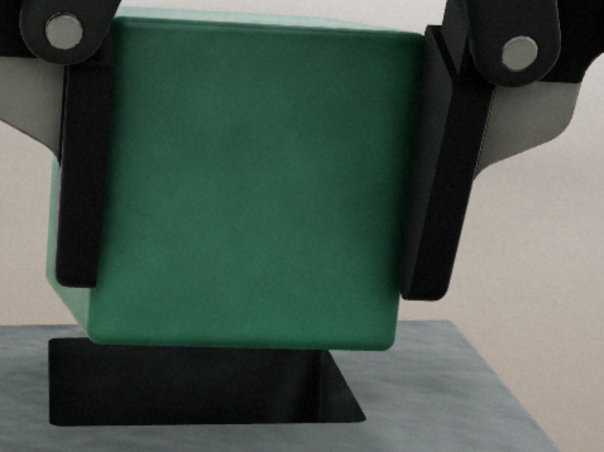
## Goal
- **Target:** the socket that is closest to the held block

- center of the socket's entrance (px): x=195, y=376
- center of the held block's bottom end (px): x=208, y=316
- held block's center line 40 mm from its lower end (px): x=228, y=77
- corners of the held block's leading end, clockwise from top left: x=43, y=283, x=307, y=291, x=396, y=354, x=88, y=346
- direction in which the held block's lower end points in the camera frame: [-0.06, 0.96, 0.26]
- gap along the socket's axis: 10.5 mm
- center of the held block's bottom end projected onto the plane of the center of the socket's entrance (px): x=207, y=375
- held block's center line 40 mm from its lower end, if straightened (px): x=212, y=79
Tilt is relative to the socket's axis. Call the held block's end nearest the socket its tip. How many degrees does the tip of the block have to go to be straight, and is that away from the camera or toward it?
4°, away from the camera
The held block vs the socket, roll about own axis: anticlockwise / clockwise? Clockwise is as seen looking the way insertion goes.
anticlockwise
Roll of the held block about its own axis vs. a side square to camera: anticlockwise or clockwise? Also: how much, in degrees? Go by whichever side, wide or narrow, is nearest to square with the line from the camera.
anticlockwise, 14°
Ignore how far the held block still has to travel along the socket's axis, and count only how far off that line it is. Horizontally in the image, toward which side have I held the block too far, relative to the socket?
The right.
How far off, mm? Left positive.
-2.0 mm
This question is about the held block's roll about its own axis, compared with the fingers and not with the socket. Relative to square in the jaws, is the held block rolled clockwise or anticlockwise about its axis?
anticlockwise
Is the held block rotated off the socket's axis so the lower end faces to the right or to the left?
left
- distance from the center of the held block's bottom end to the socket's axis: 2.1 mm
